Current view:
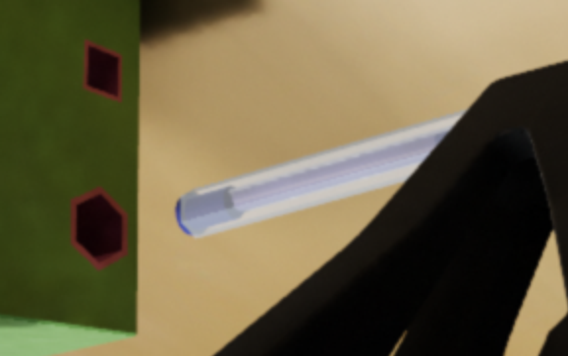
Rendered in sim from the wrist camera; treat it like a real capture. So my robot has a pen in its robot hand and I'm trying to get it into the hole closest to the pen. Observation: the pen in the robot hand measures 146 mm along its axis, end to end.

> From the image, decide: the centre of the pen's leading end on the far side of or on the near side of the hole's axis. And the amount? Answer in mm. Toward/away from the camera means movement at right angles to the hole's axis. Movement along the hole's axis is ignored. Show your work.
Leading end at (187, 218), hole at (99, 227)
Gap along the axis ≈ 15.7 mm
Pushed straight in, it lands at (109, 238)
Its miss has a component of 7.6 px to the far side
Scale that way ≈ 4.32 px/mm
Offset = 7.6 / 4.32 = 1.8 mm
=> far side, 1.8 mm
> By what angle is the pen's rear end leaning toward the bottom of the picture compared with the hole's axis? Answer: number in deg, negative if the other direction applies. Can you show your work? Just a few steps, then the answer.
Leading end at (187, 218)
30 mm back along its center line: (348, 172)
If it were straight, that would be at (349, 175)
The difference has a component of 3.5 px toward the top of the picture
At about 6.66 px/mm, that's 3.5 / 6.66 = 0.5 mm
Its rear end leans asin(0.5 / 30) = 1° that way, so its leading end points toward the bottom of the picture
=> -1
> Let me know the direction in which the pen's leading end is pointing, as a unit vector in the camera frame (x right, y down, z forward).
[-0.90, 0.28, 0.33]
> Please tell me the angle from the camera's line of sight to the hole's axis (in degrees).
49°
